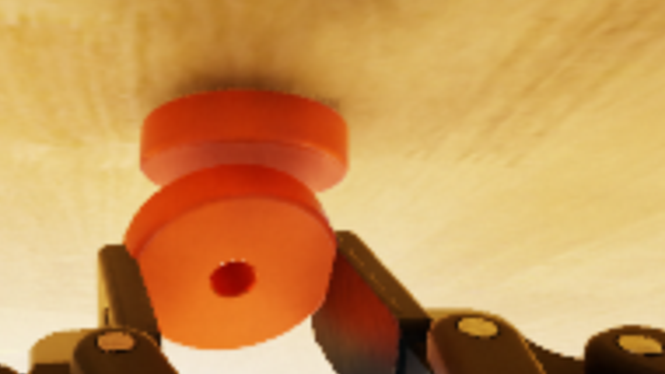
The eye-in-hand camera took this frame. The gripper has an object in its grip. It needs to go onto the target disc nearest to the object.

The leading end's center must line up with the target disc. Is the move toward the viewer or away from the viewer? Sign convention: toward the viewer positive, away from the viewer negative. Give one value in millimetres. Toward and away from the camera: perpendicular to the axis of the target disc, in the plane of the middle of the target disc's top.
2.2
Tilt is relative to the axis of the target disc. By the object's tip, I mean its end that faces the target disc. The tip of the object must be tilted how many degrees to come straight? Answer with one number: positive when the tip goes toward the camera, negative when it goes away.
+35°
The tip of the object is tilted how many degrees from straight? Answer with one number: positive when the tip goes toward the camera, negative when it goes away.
-35°
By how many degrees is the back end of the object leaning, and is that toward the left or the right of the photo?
12°, toward the right.
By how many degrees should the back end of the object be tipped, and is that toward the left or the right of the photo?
12°, toward the left.
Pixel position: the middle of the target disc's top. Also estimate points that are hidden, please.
(241, 175)
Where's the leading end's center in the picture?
(222, 244)
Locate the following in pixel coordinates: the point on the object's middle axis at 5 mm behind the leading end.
(228, 262)
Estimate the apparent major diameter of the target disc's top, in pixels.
209 px
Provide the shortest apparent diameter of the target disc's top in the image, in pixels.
64 px
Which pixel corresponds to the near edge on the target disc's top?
(243, 139)
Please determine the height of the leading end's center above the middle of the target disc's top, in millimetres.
12.5 mm
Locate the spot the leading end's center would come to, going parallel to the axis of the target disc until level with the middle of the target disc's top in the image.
(224, 178)
